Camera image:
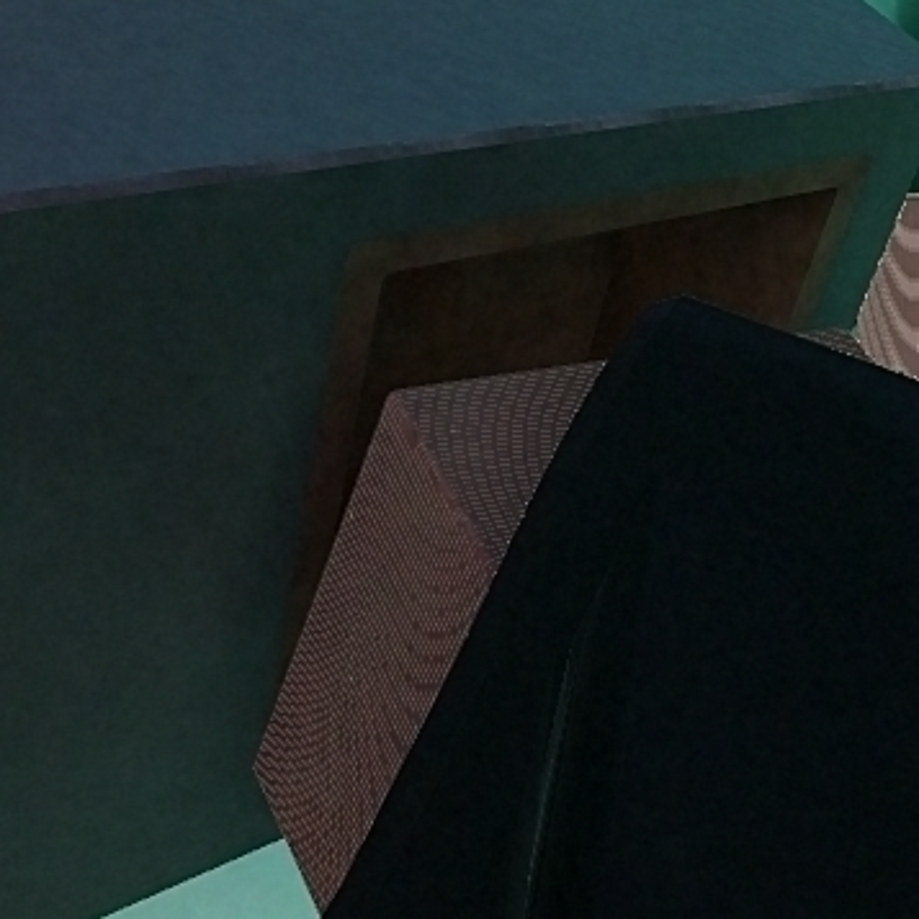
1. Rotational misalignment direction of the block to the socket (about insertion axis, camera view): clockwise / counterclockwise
clockwise

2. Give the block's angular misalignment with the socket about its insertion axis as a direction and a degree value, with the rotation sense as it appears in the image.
clockwise 4.0 deg

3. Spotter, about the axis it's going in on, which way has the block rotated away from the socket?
Clockwise

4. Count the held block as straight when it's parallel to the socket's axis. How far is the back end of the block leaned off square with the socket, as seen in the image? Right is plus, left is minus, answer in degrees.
-6.4°

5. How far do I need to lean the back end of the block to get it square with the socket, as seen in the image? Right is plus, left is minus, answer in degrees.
6.4°

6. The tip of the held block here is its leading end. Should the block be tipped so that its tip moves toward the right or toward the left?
Its tip should move toward the left.

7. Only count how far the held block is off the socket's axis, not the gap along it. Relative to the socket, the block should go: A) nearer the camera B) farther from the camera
B

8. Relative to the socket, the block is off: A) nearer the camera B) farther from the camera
A

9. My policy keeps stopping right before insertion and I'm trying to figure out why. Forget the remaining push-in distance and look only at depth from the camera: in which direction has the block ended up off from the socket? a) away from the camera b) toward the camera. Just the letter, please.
b

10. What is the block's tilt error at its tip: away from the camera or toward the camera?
The tip is off by 1.9° toward the camera.

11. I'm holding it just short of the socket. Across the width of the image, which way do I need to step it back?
To the right.

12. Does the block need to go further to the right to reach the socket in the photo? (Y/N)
Y
